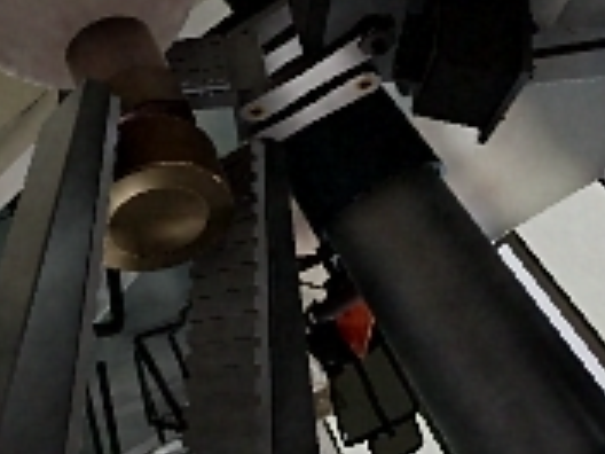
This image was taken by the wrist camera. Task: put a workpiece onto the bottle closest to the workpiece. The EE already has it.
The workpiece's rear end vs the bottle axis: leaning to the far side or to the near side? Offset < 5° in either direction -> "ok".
Near side

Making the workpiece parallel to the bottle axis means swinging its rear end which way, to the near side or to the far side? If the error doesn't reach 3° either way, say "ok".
Far side

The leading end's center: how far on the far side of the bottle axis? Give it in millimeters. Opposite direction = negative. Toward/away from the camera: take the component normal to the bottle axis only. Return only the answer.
-2.0

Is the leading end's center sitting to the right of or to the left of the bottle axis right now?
Left

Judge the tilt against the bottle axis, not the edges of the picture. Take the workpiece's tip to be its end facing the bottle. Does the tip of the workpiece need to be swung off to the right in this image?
No.

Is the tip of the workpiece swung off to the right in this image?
Yes.

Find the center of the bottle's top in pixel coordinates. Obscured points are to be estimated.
(147, 134)

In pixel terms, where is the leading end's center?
(147, 169)

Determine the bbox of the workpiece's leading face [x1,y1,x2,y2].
[74, 113, 216, 219]

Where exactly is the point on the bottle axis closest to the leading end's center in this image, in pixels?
(161, 168)

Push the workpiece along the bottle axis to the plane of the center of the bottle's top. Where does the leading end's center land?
(133, 134)
